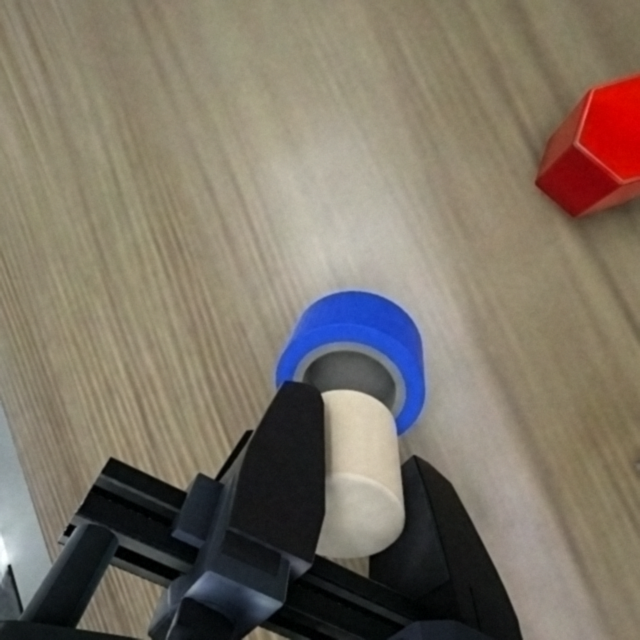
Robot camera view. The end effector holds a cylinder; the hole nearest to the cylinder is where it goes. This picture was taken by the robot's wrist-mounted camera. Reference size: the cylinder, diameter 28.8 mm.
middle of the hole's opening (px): (348,391)
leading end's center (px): (344,429)
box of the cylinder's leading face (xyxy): [294, 388, 396, 465]
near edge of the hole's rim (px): (355,351)
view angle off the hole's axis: 37°
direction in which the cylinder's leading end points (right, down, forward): [0.08, -0.48, 0.87]
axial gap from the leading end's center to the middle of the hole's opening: 22.8 mm
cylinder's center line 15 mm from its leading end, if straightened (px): (337,468)
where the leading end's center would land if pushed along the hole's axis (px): (353,382)
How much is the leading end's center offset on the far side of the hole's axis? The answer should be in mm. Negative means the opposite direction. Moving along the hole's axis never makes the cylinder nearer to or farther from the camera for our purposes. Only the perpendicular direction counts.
-3.8
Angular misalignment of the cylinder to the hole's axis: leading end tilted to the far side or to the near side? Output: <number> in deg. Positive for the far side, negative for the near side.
-1
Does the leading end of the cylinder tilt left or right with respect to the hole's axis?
left
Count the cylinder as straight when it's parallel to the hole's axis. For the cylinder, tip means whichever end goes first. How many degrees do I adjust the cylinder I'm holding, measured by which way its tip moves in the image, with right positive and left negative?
5°
